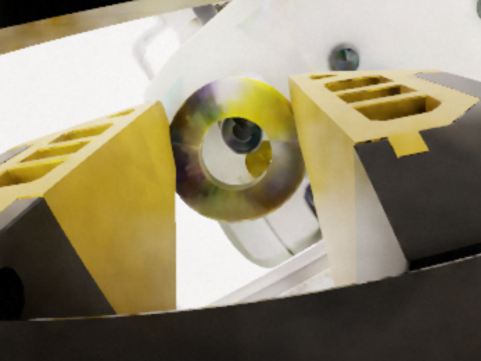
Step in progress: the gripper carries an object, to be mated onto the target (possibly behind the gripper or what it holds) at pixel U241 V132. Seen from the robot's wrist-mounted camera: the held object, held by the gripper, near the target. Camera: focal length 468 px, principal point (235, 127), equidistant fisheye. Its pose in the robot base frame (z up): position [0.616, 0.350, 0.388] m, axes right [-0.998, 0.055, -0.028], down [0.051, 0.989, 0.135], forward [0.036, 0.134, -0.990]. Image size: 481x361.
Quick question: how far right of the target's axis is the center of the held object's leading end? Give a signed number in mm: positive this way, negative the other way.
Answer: -1.7

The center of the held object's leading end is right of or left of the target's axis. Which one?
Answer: left

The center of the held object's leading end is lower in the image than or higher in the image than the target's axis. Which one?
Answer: lower
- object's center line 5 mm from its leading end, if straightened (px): (234, 153)

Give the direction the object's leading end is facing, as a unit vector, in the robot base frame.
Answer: [-0.03, -0.03, -1.00]

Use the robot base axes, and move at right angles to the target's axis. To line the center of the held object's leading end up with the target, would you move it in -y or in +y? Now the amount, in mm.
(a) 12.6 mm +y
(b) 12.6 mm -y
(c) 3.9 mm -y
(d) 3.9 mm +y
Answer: c

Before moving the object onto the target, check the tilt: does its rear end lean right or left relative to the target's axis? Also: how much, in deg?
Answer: left, 1°

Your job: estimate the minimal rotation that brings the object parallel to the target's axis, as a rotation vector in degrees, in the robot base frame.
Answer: [2, -2, 0]
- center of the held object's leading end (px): (235, 149)
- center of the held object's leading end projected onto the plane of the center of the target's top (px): (235, 148)
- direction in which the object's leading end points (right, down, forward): [0.05, -0.16, 0.99]
